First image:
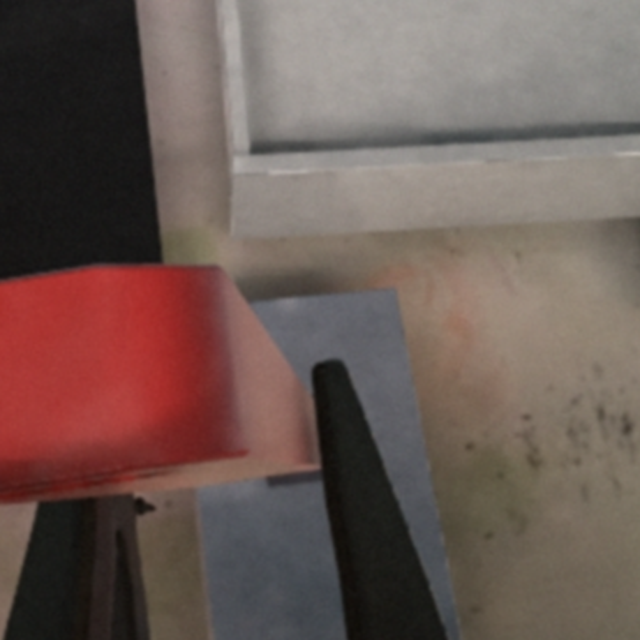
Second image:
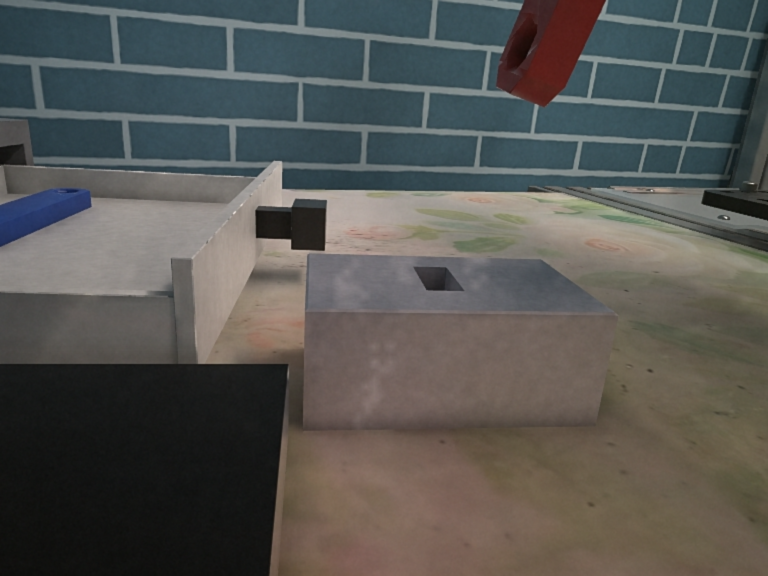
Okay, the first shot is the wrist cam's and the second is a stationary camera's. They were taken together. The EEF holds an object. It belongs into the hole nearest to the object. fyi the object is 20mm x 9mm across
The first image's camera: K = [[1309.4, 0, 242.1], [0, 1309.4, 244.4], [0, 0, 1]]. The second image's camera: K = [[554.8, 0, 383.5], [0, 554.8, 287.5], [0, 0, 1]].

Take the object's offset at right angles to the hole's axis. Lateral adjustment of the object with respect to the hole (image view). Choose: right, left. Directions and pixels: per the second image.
Left
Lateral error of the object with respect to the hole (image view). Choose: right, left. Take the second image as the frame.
Right
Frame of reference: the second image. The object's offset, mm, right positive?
14.9 mm
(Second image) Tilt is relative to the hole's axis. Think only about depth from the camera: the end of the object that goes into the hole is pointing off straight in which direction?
Away from the camera
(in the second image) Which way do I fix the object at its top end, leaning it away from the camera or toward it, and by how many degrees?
Away from the camera, 4°
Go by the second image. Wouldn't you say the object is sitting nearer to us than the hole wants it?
Yes
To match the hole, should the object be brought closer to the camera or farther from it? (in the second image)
Farther
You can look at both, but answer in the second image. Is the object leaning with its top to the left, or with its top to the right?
Top to the right
